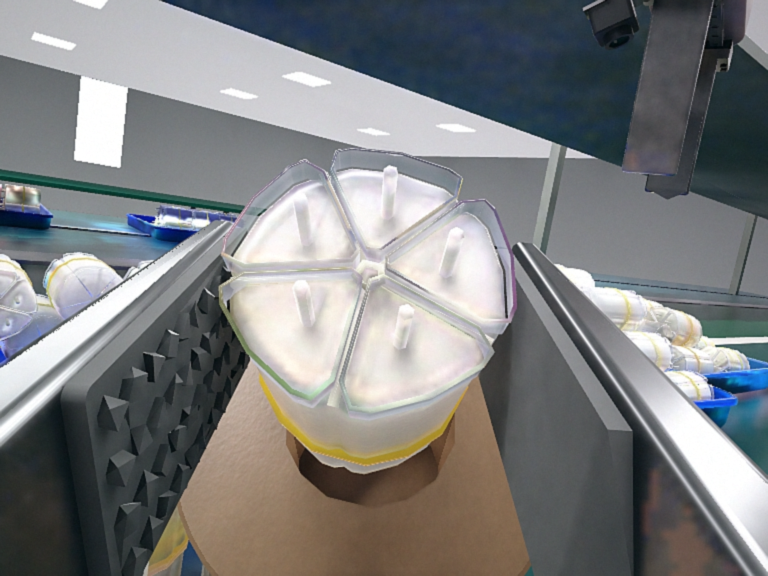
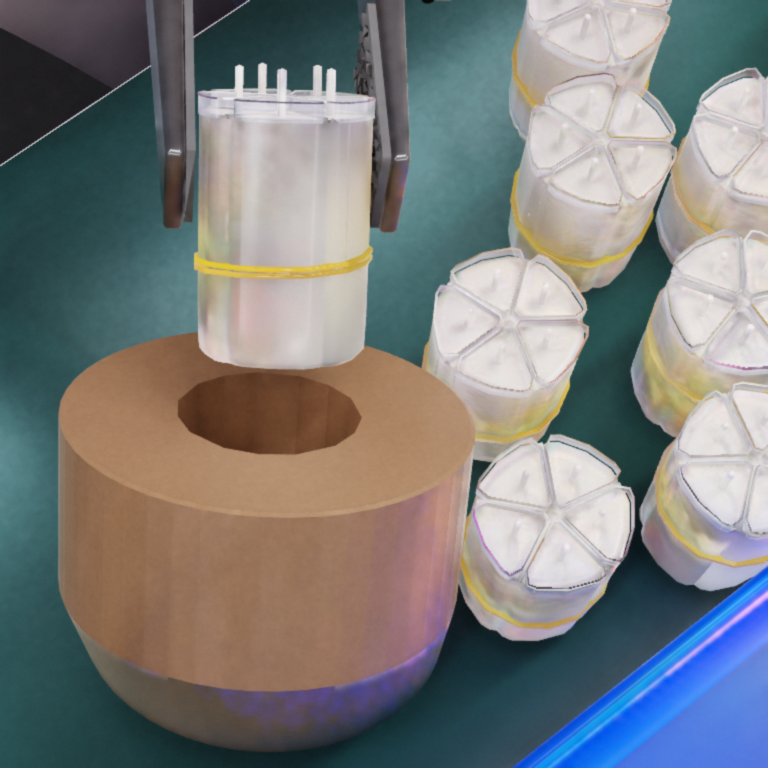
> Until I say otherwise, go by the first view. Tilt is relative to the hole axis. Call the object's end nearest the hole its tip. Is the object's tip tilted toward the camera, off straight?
No.
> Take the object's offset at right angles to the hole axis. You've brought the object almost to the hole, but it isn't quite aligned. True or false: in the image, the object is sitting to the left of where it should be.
True
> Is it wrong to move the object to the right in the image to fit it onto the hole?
No
